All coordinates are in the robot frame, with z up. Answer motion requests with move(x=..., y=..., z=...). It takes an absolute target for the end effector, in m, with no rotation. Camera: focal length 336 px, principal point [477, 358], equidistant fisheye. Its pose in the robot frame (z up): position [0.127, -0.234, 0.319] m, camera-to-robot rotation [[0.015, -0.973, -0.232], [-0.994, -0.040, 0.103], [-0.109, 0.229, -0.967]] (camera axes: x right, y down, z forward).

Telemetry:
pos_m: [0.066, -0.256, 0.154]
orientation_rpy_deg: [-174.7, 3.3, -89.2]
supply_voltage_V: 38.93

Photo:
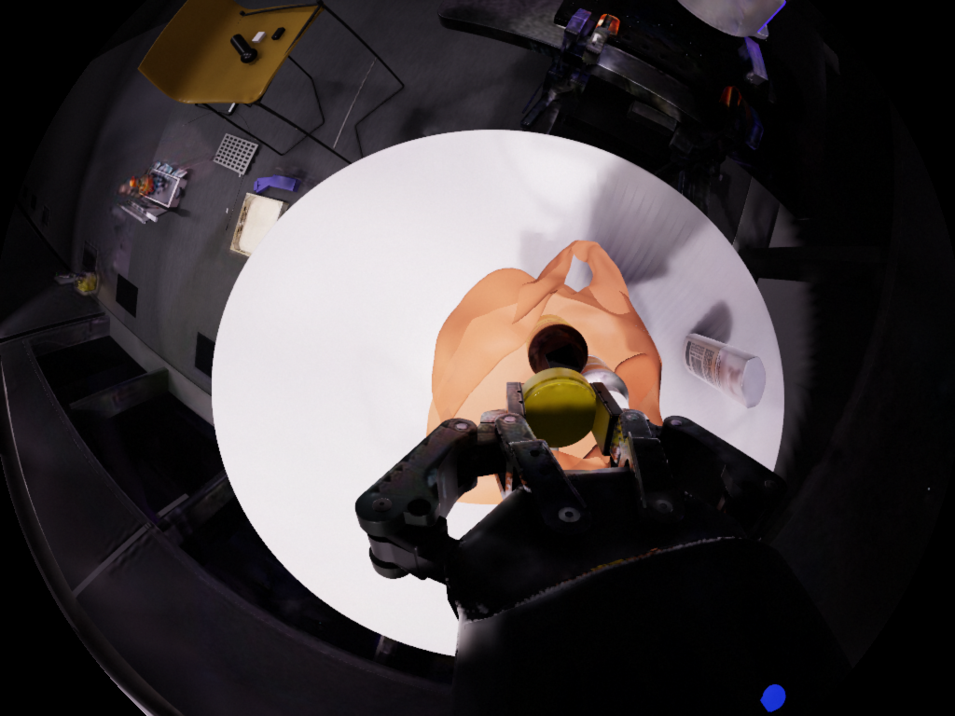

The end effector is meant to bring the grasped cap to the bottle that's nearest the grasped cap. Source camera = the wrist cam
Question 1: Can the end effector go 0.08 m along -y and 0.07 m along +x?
move(x=0.136, y=-0.336, z=0.154)
